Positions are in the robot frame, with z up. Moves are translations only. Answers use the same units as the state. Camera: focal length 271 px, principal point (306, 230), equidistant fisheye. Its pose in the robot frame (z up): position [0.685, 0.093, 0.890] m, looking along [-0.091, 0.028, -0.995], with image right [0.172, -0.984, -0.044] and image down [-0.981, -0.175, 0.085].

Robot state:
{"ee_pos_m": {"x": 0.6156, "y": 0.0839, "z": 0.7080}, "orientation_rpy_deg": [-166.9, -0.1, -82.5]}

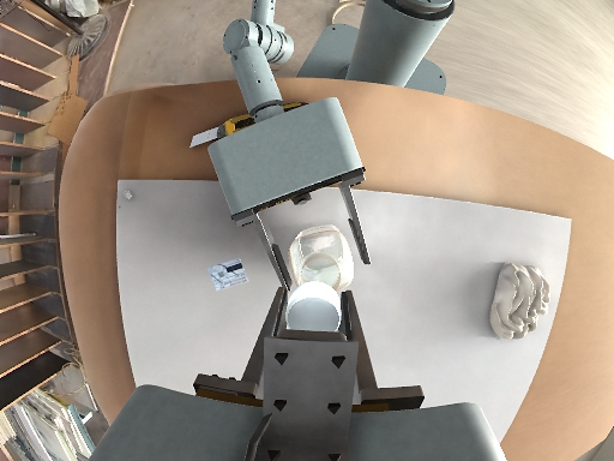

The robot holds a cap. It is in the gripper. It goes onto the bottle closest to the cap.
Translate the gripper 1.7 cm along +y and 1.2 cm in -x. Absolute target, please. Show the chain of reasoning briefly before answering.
Now at {"x": 0.6156, "y": 0.0839, "z": 0.7080}
Move by {"x": -0.0120, "y": 0.0170, "z": 0.0000}
x: 0.6156 - 0.0120 = 0.6036
y: 0.0839 + 0.0170 = 0.1009
z: 0.7080 + 0.0000 = 0.7080
Answer: {"x": 0.6036, "y": 0.1009, "z": 0.7080}
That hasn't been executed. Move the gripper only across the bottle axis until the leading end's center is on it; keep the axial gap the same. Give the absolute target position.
{"x": 0.6291, "y": 0.0815, "z": 0.7080}
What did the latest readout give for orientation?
[-166.9, -0.1, -82.5]
